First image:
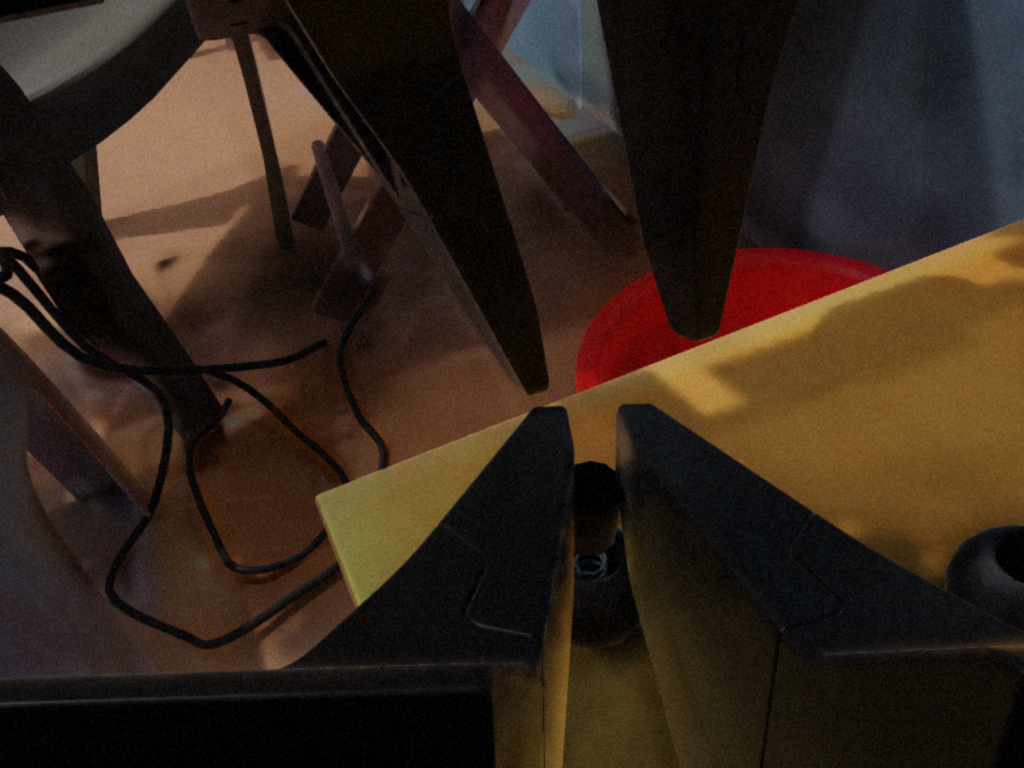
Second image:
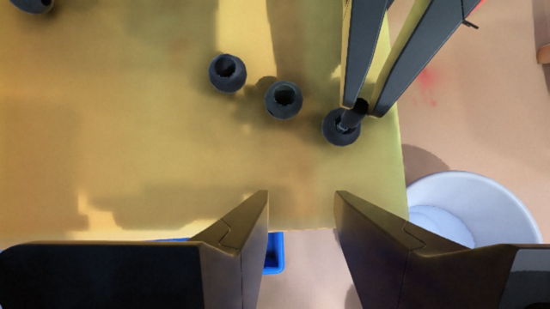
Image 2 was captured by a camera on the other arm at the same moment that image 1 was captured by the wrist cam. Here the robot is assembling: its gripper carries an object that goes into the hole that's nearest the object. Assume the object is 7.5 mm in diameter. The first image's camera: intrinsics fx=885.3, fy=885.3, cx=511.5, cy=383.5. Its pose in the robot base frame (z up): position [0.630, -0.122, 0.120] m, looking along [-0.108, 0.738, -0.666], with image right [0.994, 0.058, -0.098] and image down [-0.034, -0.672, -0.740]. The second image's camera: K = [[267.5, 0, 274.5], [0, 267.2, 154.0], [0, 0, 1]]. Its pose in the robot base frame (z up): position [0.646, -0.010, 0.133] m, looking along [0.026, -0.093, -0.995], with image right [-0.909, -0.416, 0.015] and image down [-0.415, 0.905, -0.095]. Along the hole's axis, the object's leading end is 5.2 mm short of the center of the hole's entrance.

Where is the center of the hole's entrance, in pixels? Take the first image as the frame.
[590, 553]

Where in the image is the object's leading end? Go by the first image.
[587, 532]

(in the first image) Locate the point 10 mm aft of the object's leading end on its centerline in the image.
[591, 495]

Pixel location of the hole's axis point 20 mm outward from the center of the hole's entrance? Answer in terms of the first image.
[584, 455]

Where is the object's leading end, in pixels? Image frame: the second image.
[349, 120]

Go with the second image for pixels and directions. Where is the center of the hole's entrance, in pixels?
[345, 123]

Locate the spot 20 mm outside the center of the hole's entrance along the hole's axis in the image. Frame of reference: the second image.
[361, 112]

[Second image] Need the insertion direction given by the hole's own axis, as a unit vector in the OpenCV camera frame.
[-0.02, 0.10, 1.00]

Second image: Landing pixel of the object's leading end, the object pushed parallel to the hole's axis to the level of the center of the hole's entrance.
[346, 123]

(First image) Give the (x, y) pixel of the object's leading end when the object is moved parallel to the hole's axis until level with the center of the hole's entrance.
[589, 555]

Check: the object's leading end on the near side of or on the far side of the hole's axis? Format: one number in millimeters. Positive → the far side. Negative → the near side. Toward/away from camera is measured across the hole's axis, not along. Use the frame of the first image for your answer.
-0.4

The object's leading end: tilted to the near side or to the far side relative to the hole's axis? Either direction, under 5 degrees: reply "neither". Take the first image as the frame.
far side

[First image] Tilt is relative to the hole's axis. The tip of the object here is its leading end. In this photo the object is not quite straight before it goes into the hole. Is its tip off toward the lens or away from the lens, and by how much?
Away from the lens, 11°

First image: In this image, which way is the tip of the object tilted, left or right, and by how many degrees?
Left, 4 degrees
